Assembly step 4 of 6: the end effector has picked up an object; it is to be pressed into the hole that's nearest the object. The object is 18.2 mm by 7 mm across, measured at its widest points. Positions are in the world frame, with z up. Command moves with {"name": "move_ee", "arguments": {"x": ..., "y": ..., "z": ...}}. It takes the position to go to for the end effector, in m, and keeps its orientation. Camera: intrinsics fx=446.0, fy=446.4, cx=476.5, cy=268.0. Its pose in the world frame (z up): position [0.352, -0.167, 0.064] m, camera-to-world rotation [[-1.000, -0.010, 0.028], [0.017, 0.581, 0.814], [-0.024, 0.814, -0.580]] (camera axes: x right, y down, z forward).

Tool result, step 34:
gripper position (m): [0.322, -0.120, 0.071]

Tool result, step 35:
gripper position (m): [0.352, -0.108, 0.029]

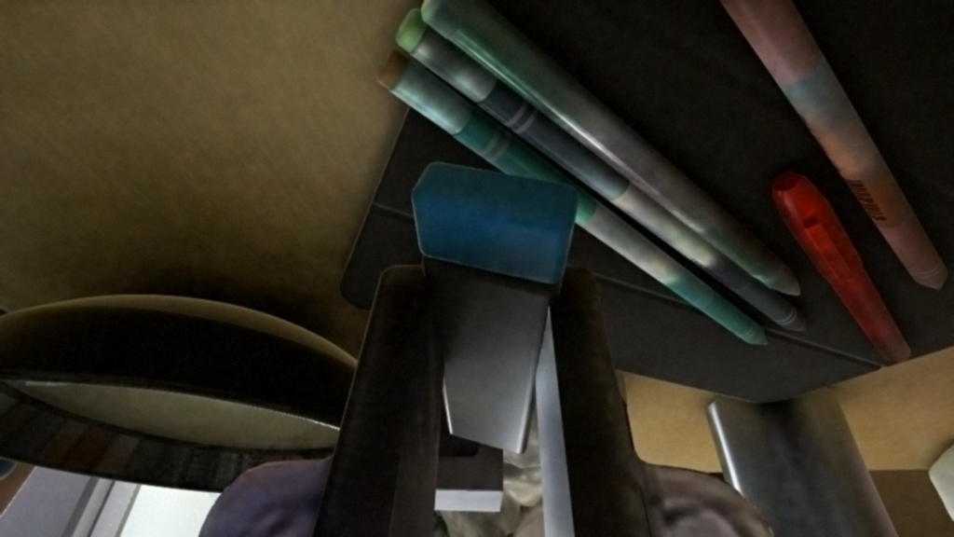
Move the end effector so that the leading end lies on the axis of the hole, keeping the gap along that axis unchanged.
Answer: {"name": "move_ee", "arguments": {"x": 0.367, "y": -0.108, "z": 0.023}}
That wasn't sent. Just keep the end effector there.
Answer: {"name": "move_ee", "arguments": {"x": 0.352, "y": -0.108, "z": 0.029}}
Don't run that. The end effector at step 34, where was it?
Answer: [0.322, -0.120, 0.071]
